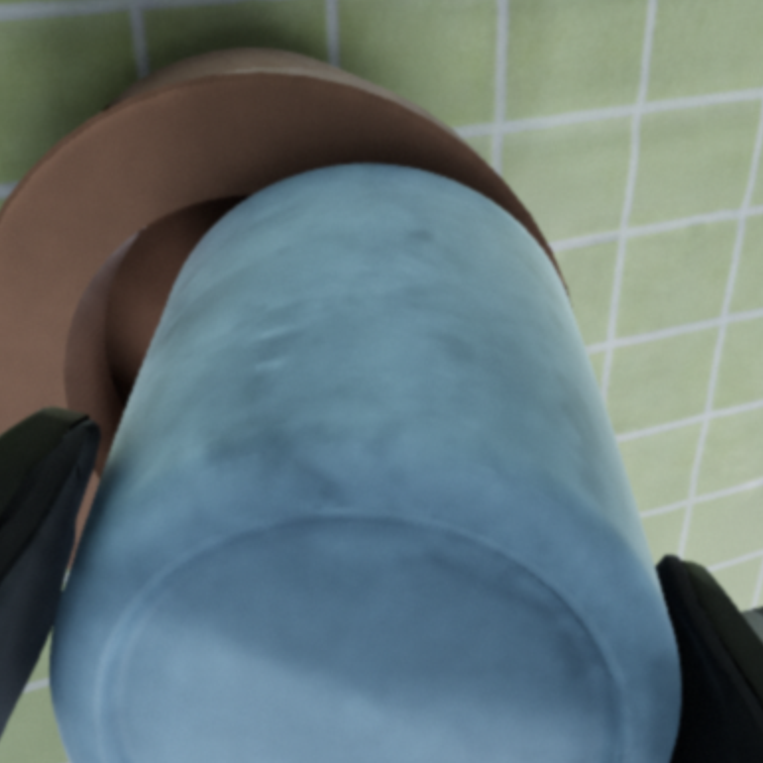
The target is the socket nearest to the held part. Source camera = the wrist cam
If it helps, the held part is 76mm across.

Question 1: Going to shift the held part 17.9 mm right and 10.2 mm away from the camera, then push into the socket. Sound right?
Not yet. That move goes the wrong way. Shift the held part 17.9 mm left and 10.2 mm away from the camera. Then slide it straight in.
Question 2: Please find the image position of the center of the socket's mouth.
(263, 395)
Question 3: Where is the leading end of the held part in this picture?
(365, 369)
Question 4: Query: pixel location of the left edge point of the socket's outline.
(64, 359)
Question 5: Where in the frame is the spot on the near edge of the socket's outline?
(294, 197)
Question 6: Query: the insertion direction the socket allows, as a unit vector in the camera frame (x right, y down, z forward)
[0.07, -0.31, 0.95]
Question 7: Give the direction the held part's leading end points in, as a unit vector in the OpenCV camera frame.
[0.07, -0.32, 0.95]
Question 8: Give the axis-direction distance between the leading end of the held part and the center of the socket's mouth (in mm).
2.8 mm
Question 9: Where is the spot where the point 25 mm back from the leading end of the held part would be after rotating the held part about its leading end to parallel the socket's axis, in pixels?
(363, 431)
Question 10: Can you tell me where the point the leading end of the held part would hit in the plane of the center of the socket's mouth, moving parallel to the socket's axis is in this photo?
(365, 363)
